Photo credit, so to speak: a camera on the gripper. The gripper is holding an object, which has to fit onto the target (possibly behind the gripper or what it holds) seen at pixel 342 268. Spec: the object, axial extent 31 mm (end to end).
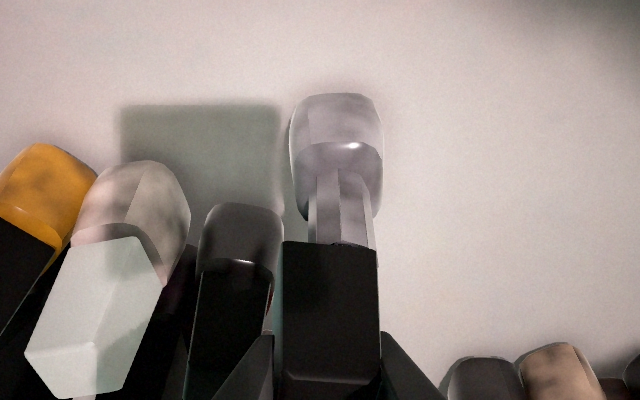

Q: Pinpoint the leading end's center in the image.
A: (323,281)
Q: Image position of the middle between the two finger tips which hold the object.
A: (323,357)
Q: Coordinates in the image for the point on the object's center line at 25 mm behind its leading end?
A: (325,380)
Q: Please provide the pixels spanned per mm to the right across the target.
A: 4.7
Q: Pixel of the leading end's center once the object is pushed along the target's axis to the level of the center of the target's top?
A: (323,268)
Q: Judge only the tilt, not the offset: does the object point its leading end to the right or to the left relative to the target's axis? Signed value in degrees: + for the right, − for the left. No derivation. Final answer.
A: 0
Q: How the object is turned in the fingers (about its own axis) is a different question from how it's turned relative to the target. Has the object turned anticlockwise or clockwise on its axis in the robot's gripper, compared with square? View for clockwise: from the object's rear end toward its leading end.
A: clockwise
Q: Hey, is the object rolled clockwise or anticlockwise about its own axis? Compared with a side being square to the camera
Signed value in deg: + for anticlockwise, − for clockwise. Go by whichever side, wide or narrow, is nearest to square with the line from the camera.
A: -9
